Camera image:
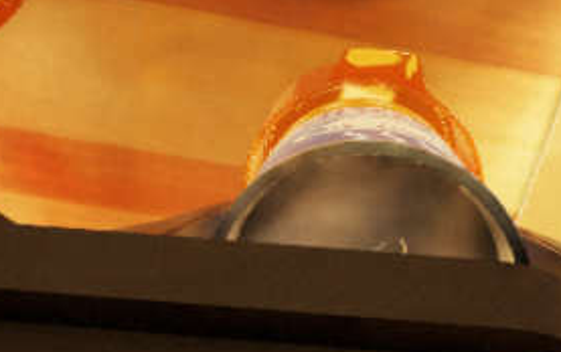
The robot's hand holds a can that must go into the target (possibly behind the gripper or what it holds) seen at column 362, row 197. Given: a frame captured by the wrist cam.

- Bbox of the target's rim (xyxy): [248, 87, 478, 290]
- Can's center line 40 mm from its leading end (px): (362, 237)
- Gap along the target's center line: 8.9 mm
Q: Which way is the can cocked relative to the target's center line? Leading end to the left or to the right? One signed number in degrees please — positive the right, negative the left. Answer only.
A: 1
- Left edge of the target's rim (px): (248, 207)
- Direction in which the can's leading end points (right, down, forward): [0.04, -0.27, 0.96]
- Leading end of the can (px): (360, 195)
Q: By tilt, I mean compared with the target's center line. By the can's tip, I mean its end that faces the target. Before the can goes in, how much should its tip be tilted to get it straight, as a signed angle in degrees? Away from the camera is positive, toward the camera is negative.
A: -12°
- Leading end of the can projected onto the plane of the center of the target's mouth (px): (359, 183)
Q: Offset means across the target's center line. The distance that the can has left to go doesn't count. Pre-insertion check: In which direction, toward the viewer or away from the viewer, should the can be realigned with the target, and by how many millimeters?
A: Away from the viewer, 5.5 mm
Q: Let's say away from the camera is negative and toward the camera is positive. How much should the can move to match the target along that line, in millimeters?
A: -5.5 mm
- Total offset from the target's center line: 5.5 mm
